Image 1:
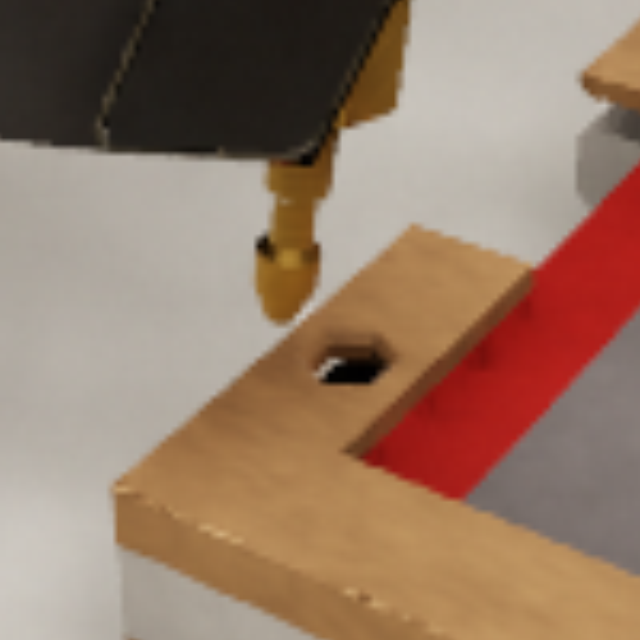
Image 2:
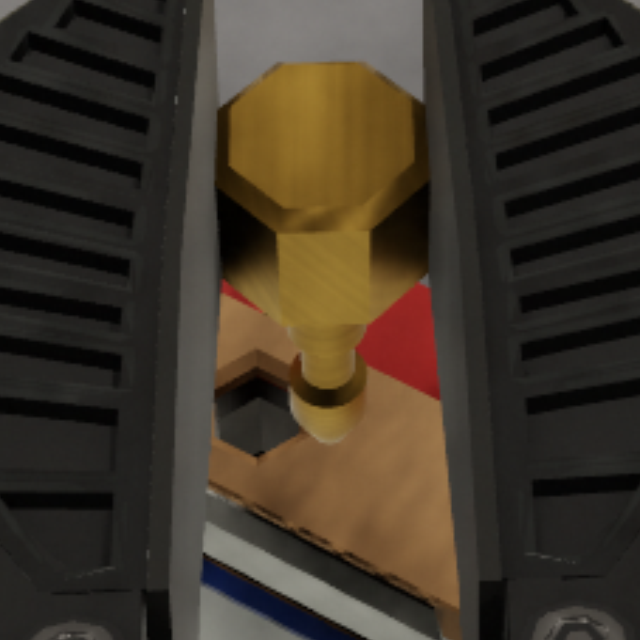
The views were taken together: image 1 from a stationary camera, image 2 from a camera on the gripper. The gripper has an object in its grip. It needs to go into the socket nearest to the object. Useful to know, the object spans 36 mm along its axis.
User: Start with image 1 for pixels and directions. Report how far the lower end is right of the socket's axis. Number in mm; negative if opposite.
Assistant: -6.5
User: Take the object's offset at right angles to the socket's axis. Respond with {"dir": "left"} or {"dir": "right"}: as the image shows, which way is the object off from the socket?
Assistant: {"dir": "left"}
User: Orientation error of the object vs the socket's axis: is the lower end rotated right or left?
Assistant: left
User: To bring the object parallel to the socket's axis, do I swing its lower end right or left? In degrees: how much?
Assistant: right, 9°
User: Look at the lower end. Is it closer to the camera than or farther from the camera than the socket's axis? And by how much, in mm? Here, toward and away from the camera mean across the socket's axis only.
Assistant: closer, 5.5 mm
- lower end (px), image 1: (279, 319)
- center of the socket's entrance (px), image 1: (348, 357)
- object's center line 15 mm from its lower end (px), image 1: (298, 178)
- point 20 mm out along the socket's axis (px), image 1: (343, 174)
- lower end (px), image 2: (329, 431)
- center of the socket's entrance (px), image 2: (256, 406)
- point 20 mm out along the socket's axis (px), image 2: (247, 294)
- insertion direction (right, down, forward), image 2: [-0.01, 0.59, 0.81]
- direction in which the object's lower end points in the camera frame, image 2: [-0.01, 0.71, 0.70]
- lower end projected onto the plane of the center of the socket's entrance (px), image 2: (331, 473)
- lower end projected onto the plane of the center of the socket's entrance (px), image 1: (282, 392)
